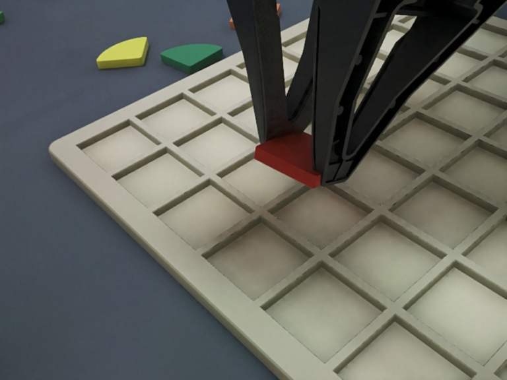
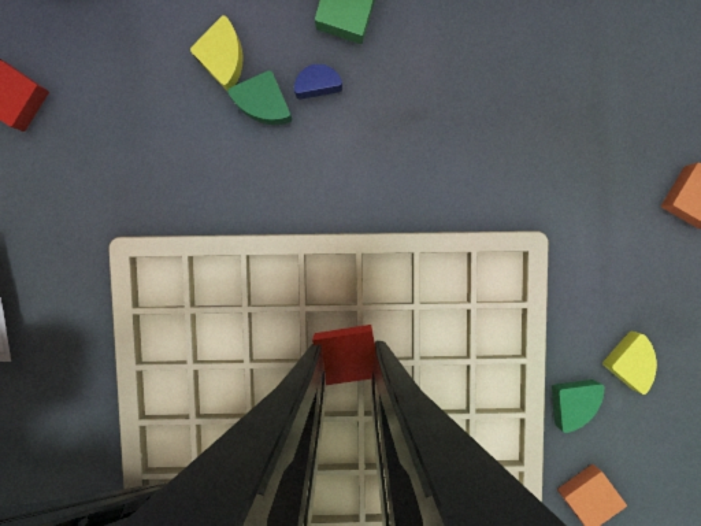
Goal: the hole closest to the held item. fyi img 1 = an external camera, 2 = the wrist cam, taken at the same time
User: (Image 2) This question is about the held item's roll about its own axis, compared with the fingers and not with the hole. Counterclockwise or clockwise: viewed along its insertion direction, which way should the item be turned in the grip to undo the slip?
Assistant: It should be turned clockwise in the grip.

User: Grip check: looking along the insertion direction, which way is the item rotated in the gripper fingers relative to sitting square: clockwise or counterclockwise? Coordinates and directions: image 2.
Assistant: Counterclockwise

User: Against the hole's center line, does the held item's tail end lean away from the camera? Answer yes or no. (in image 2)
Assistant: Yes

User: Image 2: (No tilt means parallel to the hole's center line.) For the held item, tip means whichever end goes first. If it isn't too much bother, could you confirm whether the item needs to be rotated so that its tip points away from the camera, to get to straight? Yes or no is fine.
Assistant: Yes

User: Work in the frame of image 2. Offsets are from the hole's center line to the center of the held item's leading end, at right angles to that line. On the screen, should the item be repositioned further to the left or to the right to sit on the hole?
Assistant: It should be repositioned further to the left.

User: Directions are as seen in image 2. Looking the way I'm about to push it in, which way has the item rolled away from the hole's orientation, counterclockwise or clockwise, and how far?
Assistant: Counterclockwise, 10°.

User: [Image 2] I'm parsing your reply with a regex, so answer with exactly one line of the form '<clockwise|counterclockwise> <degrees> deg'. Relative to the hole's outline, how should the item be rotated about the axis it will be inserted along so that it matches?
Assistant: clockwise 10 deg
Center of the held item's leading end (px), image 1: (303, 163)
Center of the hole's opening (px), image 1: (320, 210)
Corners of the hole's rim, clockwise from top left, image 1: (267, 210), (319, 176), (374, 209), (321, 249)
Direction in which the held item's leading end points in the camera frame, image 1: [-0.15, 0.85, 0.50]
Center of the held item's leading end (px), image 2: (347, 351)
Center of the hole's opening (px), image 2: (331, 336)
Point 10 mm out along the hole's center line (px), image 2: (329, 344)
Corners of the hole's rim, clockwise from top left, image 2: (305, 311), (356, 310), (357, 361), (306, 361)
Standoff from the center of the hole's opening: 16.3 mm
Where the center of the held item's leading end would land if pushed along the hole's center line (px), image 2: (347, 337)
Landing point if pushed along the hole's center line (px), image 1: (304, 198)

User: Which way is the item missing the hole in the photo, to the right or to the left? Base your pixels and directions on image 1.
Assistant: It's missing it to the left.

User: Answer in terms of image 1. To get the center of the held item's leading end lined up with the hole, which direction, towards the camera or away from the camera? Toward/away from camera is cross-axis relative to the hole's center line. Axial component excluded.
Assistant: Towards
